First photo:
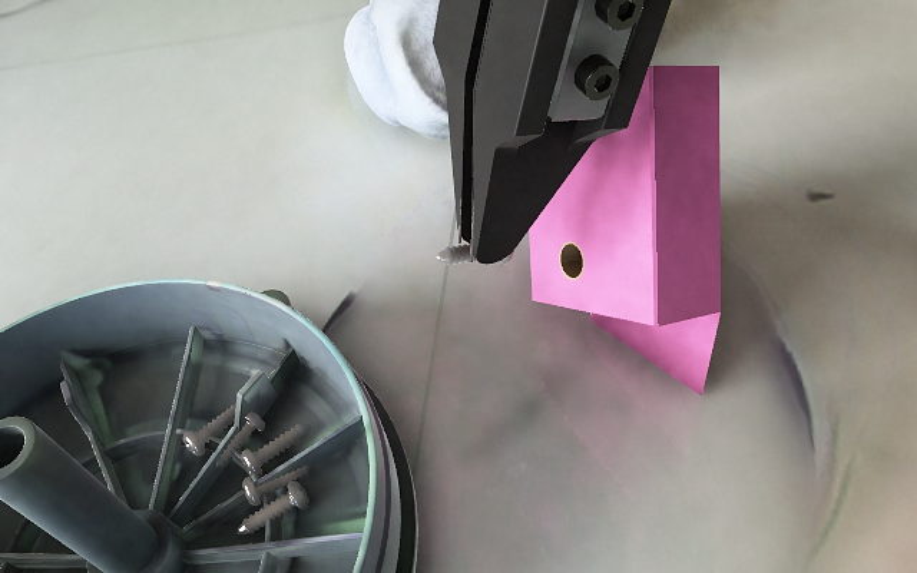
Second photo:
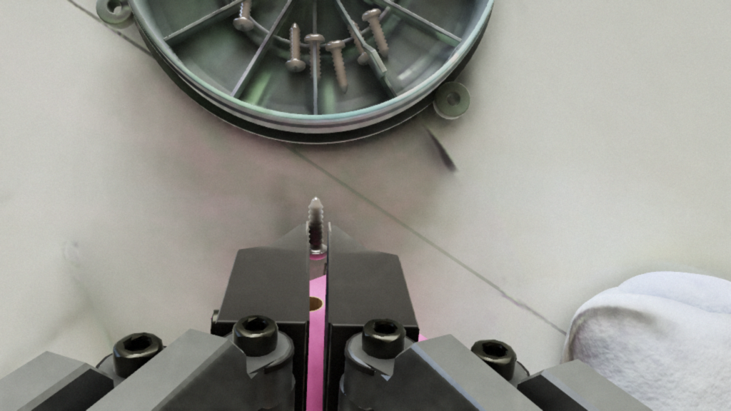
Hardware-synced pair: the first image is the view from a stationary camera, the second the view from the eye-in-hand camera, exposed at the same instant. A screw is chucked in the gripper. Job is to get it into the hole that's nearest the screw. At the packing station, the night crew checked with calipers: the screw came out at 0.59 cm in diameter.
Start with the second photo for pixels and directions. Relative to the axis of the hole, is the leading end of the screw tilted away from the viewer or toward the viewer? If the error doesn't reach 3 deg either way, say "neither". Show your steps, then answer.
If it were straight, the screw would be seen about 63° from end-on
It's seen about 63° from end-on
Its tail end leans 63 - 63 = 0°
Answer: neither
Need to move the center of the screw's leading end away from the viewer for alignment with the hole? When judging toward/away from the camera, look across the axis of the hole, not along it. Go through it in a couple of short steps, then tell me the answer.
The second photo: leading end at (316, 256), hole at (309, 303)
The first photo: leading end at (507, 247), hole at (571, 260)
Let g be the gap along the axis, d the offset away from the second photo's camera, and s the offset to the right in the second photo
s ≈ 2.0 mm
In the second photo it looks 11.1 mm out along the axis: 0.85 g + 0.53 d = 11.1
In the first photo it looks -4.3 mm across the axis (down is positive): 0.72 d - 0.69 s = -4.3
Solving: g = 15.6 mm, d = -4.1 mm
Answer: yes
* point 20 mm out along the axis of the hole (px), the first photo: (487, 274)
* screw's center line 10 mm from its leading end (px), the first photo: (461, 254)
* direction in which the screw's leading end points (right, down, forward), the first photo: [0.85, -0.14, 0.50]
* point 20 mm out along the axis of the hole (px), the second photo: (307, 233)
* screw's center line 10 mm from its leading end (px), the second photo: (315, 218)
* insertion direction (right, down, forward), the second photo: [-0.02, 0.92, 0.38]
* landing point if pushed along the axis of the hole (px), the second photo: (317, 312)
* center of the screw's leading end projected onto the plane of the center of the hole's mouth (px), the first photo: (572, 238)
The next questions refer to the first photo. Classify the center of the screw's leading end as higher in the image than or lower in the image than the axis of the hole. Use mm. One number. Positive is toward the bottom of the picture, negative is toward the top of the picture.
-4.3
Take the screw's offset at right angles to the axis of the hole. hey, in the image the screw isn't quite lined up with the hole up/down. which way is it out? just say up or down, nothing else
up
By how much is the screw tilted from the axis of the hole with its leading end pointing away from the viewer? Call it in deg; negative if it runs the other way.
-1
